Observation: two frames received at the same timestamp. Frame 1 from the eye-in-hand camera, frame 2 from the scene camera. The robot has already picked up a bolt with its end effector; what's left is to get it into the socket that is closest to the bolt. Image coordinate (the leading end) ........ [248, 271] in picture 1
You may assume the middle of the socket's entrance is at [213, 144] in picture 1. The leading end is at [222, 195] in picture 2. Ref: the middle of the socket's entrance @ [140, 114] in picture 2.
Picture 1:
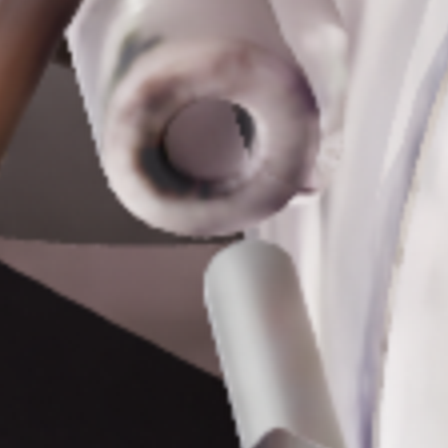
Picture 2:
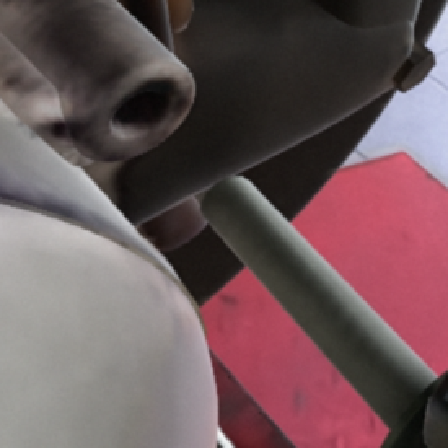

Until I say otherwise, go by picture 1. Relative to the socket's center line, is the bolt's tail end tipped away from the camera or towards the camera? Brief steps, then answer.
If it were straight, the bolt would be seen about 33° from end-on
It's seen about 40° from end-on
Its tail end leans 40 - 33 = 7° away from the camera, so its leading end points towards the camera
Answer: Away
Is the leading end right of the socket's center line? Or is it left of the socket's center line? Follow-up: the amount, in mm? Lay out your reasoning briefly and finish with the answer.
Leading end at [248, 271], socket at [213, 144]
Gap along the axis ≈ 16.0 mm
Pushed straight in, it lands at [210, 146]
Its miss has a component of 3.8 px left
Scale that way ≈ 15.04 px/mm
Offset = 3.8 / 15.04 = 0.3 mm
Answer: 0.3 mm left
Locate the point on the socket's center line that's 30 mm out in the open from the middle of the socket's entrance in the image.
[289, 392]
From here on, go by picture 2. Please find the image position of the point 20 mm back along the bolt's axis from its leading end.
[331, 312]
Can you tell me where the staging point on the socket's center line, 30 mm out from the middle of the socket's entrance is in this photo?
[302, 278]
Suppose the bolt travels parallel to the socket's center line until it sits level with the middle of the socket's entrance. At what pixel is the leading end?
[141, 113]
